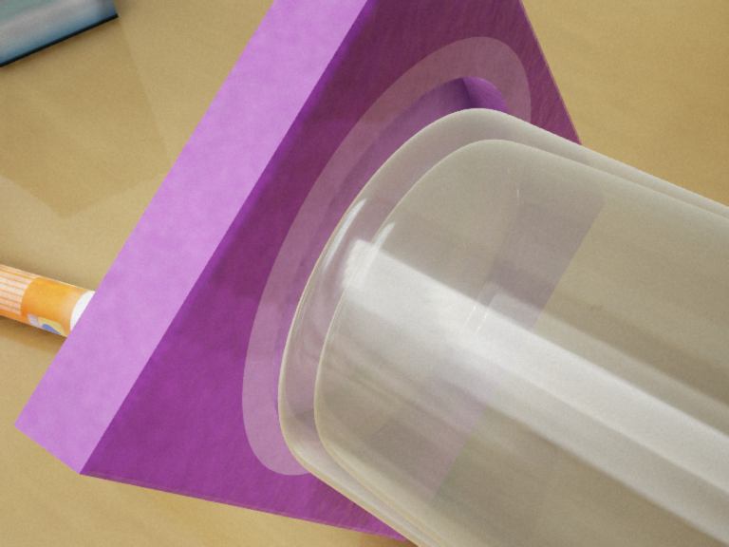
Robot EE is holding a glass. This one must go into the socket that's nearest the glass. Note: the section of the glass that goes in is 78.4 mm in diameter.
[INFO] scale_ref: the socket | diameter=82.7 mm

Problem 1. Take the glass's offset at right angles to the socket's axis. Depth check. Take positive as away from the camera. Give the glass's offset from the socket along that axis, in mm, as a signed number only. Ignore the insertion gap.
-11.4
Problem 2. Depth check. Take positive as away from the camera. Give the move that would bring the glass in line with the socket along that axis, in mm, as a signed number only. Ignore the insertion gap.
+11.4
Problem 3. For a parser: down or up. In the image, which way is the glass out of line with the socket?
down
